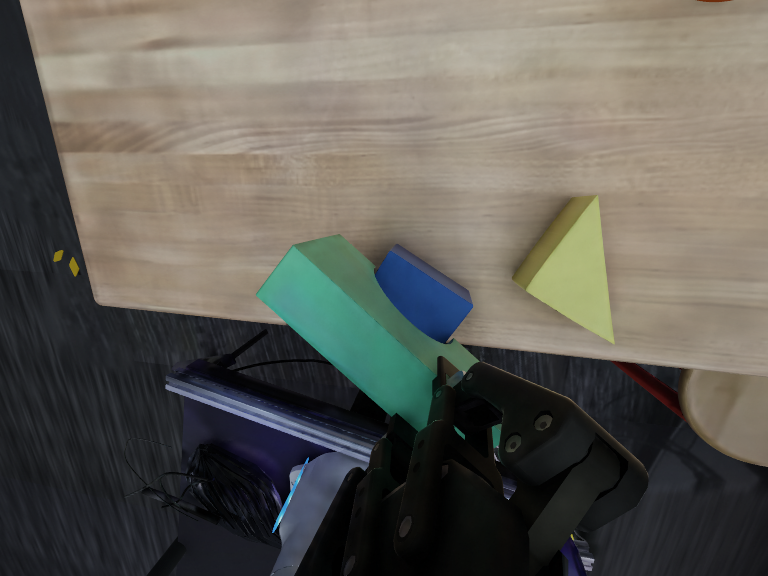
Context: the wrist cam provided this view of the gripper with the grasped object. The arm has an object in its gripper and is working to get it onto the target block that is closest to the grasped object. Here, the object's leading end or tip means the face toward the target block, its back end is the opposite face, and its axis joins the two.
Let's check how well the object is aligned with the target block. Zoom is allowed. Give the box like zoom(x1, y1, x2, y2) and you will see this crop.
zoom(280, 240, 510, 470)
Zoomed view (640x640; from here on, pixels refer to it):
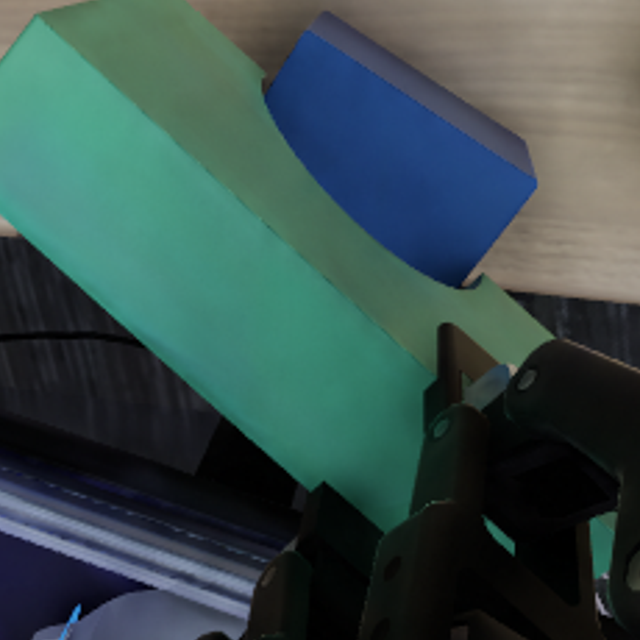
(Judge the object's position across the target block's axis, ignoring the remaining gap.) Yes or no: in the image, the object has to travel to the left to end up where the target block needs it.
No
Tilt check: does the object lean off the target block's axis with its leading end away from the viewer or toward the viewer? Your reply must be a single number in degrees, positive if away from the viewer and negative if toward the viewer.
1
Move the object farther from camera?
No
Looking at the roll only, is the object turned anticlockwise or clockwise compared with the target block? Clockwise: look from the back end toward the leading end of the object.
clockwise
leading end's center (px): [330, 216]
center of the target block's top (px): [347, 213]
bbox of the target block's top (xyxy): [171, 26, 544, 382]
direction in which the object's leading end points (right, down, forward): [0.18, -0.25, 0.95]
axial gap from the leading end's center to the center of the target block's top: 3.2 mm
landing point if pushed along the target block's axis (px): [331, 212]
